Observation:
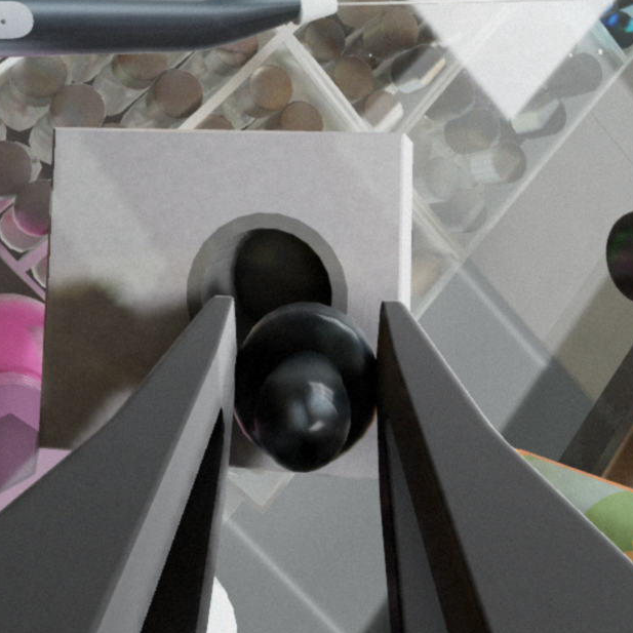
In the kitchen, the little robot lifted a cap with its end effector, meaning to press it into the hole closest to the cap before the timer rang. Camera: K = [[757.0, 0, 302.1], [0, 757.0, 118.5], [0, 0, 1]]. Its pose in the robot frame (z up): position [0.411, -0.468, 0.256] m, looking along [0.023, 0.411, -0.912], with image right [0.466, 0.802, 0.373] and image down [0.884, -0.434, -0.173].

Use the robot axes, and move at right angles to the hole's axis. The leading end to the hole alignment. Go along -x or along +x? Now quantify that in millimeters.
-x, 13 mm
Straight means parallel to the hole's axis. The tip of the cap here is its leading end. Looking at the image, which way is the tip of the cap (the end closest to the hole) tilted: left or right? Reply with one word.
left
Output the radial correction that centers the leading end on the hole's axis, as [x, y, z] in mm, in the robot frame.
[-13.1, -0.6, -3.0]
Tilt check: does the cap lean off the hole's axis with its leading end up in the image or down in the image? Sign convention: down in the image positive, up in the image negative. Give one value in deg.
+3.3
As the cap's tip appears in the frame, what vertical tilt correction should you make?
Tip tilted up
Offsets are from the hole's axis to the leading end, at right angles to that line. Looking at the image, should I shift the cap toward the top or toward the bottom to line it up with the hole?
Shift it toward the top of the image.
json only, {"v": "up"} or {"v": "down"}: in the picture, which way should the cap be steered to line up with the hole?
{"v": "up"}
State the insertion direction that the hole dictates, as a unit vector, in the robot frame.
[0.17, 0.51, -0.84]
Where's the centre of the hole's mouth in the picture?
(265, 295)
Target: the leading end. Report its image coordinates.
(306, 371)
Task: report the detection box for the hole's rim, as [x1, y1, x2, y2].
[201, 228, 332, 364]
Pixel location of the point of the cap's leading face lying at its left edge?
(237, 370)
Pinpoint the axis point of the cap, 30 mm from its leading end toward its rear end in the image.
(302, 421)
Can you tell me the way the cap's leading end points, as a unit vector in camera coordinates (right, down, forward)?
[0.02, 0.13, 0.99]
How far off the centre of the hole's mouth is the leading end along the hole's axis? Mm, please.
5 mm
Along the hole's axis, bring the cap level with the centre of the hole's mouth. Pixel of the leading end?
(311, 364)
